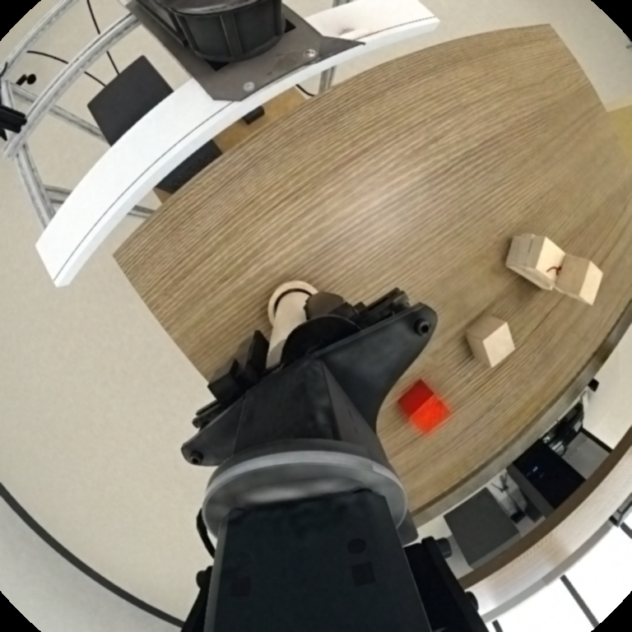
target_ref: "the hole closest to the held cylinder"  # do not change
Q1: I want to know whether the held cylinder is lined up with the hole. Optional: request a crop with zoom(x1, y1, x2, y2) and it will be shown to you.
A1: zoom(250, 260, 350, 360)
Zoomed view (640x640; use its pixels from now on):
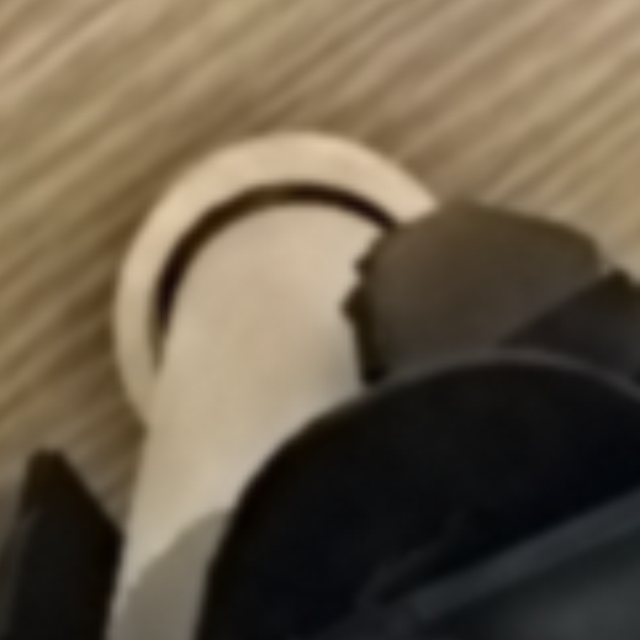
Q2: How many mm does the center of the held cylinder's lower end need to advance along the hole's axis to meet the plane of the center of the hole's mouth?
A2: Unclear from nearly end-on: about 0 to 10 mm. A side view would help.
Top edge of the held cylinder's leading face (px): (300, 203)
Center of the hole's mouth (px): (296, 328)
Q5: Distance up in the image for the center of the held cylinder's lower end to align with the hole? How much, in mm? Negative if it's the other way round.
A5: 0
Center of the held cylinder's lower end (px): (302, 332)
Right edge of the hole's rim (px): (444, 326)
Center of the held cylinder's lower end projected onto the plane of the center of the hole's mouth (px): (302, 329)
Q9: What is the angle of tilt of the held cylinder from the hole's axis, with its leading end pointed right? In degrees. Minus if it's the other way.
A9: -0.8
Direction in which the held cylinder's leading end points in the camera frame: [-0.08, -0.27, 0.96]
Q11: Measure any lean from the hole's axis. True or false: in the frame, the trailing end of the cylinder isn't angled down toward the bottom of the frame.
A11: False
